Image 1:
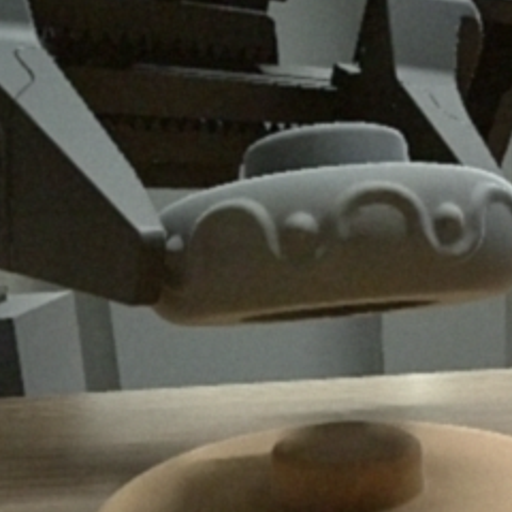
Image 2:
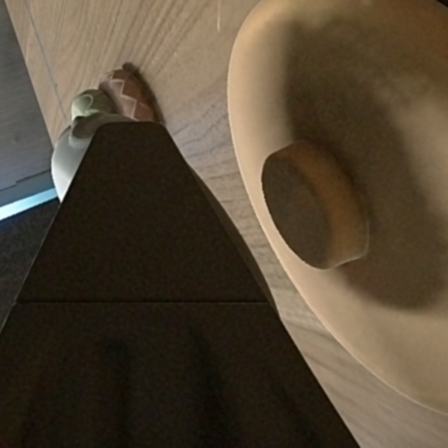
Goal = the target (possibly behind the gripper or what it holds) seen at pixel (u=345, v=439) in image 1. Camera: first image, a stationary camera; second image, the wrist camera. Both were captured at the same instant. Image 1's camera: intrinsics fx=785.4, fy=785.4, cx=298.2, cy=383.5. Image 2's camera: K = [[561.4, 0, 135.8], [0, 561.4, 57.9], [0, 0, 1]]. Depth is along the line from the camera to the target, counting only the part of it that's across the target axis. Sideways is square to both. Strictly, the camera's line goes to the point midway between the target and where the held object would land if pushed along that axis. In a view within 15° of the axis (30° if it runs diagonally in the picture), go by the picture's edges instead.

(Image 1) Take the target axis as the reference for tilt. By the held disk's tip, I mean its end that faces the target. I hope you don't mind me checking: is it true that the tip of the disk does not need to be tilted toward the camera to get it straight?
Yes
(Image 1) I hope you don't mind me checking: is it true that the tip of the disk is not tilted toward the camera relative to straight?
No
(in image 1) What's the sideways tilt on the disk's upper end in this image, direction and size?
Left, 2°
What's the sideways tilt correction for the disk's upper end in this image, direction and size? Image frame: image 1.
Right, 2°
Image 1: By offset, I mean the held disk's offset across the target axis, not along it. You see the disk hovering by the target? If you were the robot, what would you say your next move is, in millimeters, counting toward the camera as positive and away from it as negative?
-4 mm
